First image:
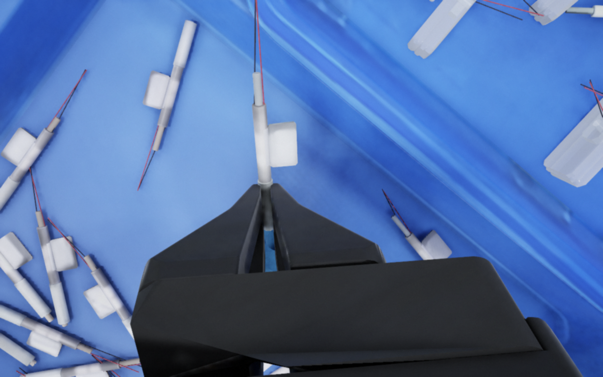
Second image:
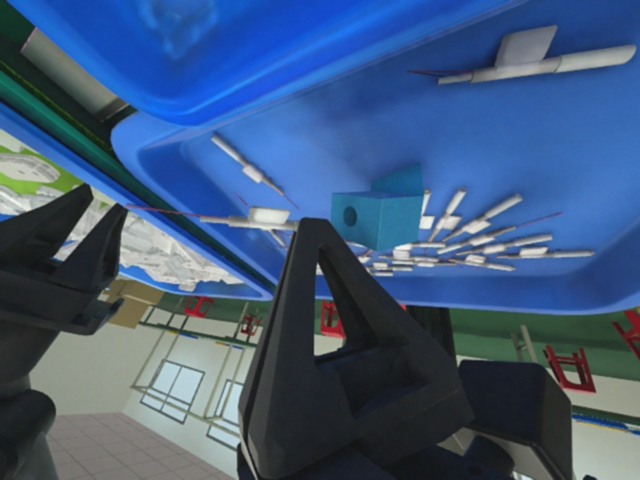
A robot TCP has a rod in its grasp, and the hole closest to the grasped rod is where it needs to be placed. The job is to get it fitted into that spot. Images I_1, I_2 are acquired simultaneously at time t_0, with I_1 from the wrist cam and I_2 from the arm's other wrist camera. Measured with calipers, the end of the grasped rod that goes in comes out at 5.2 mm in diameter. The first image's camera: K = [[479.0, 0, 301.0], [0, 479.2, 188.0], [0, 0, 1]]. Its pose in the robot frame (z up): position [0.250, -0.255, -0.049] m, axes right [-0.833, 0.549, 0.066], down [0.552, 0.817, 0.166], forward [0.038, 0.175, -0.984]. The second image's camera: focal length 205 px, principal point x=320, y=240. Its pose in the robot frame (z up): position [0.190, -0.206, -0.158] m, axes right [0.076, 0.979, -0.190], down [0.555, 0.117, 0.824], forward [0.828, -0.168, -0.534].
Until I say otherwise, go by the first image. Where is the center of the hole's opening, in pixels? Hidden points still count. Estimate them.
x=280, y=239

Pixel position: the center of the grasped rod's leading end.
x=268, y=227

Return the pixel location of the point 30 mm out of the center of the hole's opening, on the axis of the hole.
x=277, y=184

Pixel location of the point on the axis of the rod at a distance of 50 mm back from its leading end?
x=259, y=97

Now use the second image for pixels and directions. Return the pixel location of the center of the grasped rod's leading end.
x=330, y=228

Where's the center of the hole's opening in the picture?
x=349, y=216

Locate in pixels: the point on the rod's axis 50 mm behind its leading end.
x=223, y=219

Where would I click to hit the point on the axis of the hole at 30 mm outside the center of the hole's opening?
x=300, y=222

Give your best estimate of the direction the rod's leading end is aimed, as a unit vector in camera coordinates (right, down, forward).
[0.89, 0.04, 0.45]

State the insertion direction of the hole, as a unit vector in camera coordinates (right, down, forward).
[0.83, -0.16, 0.53]

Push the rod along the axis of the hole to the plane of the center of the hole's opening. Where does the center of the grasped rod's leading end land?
x=348, y=225

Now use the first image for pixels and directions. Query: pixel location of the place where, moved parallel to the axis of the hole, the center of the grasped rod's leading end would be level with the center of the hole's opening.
x=270, y=247

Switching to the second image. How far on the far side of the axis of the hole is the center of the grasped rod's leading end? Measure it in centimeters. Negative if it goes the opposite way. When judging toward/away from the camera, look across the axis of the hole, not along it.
0.21

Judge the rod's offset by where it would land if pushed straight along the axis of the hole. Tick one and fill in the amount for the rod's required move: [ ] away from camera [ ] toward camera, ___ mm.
Toward camera, 2.1 mm

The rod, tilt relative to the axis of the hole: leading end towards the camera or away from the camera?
Towards

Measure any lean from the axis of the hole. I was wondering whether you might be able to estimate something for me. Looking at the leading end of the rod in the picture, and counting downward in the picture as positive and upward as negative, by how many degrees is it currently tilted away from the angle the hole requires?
+12°

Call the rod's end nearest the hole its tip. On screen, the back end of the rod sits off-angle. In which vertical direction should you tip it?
Down

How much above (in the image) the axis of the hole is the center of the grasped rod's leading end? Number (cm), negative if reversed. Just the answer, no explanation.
-0.48
